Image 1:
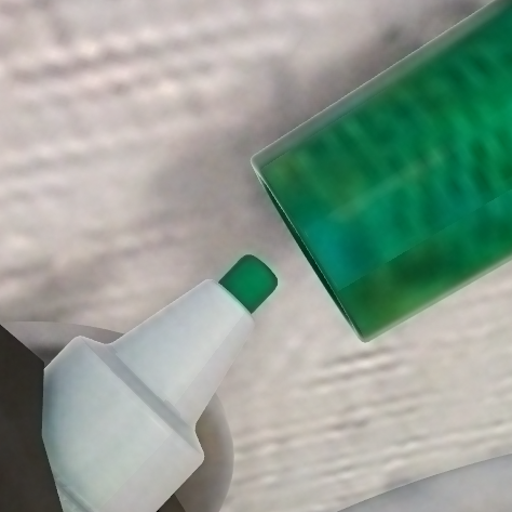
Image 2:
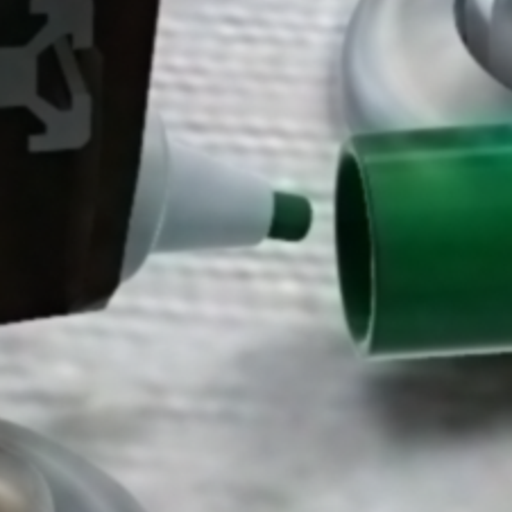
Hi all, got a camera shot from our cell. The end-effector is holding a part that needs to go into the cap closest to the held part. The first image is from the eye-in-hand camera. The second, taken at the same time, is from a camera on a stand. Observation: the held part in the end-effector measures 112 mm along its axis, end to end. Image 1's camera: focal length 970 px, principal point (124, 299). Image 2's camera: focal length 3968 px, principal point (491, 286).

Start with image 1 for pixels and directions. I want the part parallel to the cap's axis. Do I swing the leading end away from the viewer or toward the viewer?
Toward

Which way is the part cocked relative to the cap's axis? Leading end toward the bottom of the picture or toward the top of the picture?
Up

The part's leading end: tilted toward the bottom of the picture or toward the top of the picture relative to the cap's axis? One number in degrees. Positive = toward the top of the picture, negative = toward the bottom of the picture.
15

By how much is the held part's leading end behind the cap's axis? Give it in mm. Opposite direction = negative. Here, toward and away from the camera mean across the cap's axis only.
-2.5

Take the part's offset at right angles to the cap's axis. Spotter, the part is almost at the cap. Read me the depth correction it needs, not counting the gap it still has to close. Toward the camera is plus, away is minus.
-2.5 mm
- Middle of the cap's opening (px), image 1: (305, 251)
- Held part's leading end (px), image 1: (265, 266)
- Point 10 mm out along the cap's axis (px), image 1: (197, 317)
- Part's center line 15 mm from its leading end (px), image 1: (129, 408)
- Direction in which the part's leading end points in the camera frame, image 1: [0.69, -0.72, 0.02]
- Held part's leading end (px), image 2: (306, 220)
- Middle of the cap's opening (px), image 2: (353, 247)
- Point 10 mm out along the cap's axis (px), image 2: (220, 256)
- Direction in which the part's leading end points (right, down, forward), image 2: [0.90, 0.14, 0.42]
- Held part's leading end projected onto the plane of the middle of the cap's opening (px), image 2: (348, 217)
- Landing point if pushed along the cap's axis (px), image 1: (301, 244)
